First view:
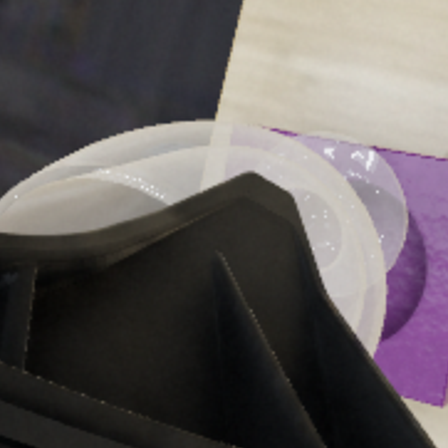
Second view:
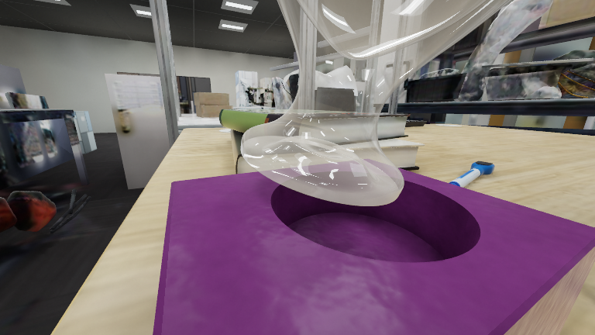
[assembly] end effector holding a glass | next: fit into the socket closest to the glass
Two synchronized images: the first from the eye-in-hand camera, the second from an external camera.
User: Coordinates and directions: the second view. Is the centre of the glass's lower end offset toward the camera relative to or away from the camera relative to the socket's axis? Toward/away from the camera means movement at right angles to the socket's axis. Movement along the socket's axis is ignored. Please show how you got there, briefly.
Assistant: The second view: leading end at [319, 162], socket at [363, 198]
The first view: leading end at [326, 214], socket at [345, 264]
Let g be the gap along the axis, d the offset away from the second view's camera, and s the offset to the right in the second view
s ≈ -15.8 mm
In the second view it looks 10.7 mm out along the axis: 0.92 g + 0.38 d + 0.04 s = 10.7
In the first view it looks 3.6 mm out along the axis: 0.43 g - 0.79 d - 0.43 s = 3.6
Solving: g = 8.7 mm, d = 8.8 mm
Answer: away
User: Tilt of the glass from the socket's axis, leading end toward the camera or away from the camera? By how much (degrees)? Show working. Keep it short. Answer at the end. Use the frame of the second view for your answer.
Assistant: If it were straight, the glass would be seen about 75° from end-on
It's seen about 72° from end-on
Its rear end leans 75 - 72 = 3° toward the camera, so its leading end points away from the camera
Answer: 3° away
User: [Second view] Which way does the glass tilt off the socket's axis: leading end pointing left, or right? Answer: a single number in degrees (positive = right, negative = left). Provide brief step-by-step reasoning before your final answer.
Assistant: Leading end at [319, 162]
50 mm back along its center line: [368, 4]
If it were straight, that would be at [328, 3]
The difference has a component of 40.7 px right
At about 3.45 px/mm, that's 40.7 / 3.45 = 11.8 mm
Its rear end leans asin(11.8 / 50) = 14° that way, so its leading end points left
Answer: -14
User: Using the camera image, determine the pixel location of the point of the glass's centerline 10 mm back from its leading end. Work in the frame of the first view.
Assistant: [316, 220]
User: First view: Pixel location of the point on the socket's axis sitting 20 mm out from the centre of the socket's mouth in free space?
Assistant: [320, 268]
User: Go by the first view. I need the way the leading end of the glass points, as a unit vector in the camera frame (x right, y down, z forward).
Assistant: [0.30, -0.05, 0.95]
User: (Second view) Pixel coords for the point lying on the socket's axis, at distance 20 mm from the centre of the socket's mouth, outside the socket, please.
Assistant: [370, 137]
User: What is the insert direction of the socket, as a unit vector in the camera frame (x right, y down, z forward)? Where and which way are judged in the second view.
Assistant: [-0.03, 0.96, 0.28]
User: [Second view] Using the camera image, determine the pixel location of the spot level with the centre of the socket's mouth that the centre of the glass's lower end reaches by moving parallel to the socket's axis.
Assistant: [318, 184]
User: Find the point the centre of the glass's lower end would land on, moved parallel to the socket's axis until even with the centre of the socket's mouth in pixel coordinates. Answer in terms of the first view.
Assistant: [337, 213]
